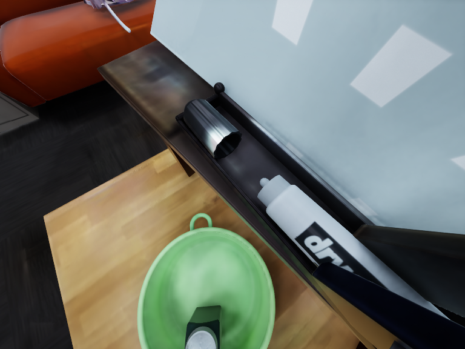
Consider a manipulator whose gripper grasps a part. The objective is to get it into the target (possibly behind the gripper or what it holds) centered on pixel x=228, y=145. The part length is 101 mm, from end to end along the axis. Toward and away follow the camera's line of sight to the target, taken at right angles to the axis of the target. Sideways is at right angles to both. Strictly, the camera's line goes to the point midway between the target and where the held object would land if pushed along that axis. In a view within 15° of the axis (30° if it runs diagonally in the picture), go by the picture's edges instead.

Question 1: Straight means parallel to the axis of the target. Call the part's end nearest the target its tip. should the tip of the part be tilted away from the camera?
no
